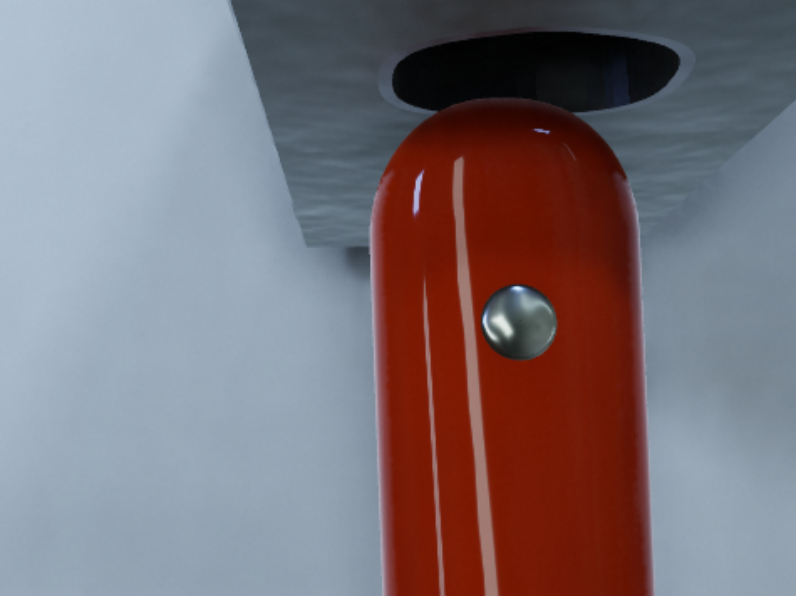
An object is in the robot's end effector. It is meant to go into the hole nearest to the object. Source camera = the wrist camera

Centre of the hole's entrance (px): (533, 78)
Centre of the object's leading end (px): (497, 104)
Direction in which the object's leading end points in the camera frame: [-0.01, -0.97, 0.25]
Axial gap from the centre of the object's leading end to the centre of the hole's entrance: 1.1 mm
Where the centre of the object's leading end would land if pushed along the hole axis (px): (496, 90)
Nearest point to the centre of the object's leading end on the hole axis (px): (534, 92)
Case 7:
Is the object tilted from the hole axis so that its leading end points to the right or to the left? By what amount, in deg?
Right, 1°
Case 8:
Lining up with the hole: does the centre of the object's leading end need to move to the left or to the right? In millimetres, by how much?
Right, 2.6 mm
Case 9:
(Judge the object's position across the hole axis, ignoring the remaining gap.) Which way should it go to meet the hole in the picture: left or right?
Right
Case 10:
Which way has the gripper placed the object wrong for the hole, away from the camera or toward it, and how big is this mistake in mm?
Away from the camera, 1.9 mm.
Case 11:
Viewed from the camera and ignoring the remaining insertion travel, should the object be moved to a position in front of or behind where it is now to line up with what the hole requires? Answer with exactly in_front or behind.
in_front
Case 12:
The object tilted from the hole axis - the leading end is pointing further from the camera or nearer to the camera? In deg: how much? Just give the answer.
Nearer, 1°
